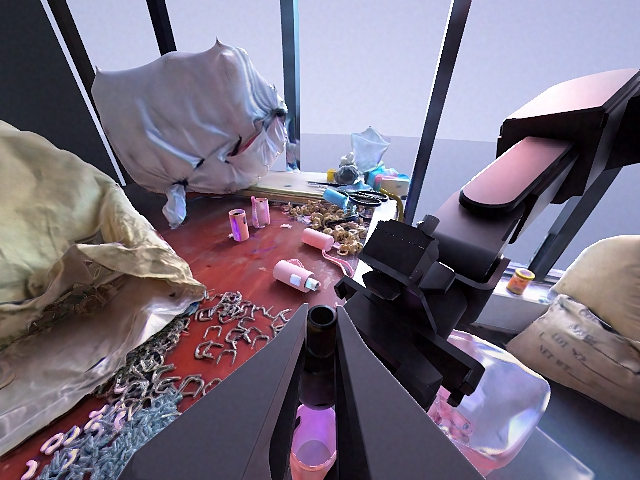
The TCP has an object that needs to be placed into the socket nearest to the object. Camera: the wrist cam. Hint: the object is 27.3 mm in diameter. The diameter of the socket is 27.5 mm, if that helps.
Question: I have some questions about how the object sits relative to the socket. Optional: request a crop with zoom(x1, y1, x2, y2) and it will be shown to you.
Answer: zoom(220, 250, 450, 480)
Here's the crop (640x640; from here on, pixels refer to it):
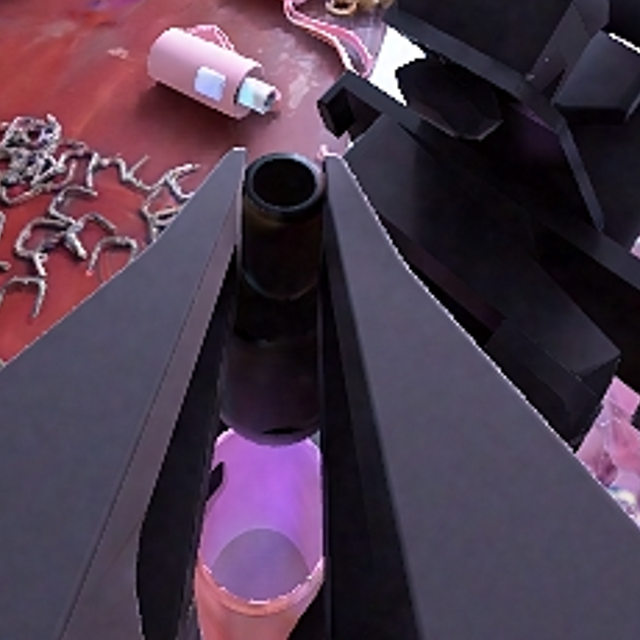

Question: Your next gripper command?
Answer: Swing the object's top 3° toward the viewer, pivoting on its lower end. Move the object 1.9 mm to the left and 13.3 mm toward the viewer. Then guide it straight in.
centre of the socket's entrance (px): (262, 505)
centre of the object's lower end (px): (275, 370)
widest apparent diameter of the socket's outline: 173 px
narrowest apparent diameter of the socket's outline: 136 px
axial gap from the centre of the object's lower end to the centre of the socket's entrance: 24.9 mm
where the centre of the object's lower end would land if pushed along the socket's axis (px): (273, 430)
